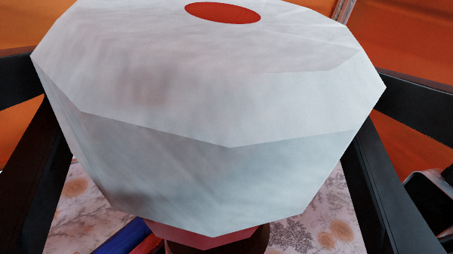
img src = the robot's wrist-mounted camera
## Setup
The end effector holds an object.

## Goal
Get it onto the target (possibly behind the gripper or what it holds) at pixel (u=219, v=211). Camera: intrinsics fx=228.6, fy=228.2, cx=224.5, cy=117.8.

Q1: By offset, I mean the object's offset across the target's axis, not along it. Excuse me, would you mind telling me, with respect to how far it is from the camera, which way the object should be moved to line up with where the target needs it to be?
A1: Nearer the camera

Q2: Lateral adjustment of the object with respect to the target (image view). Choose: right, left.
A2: Right
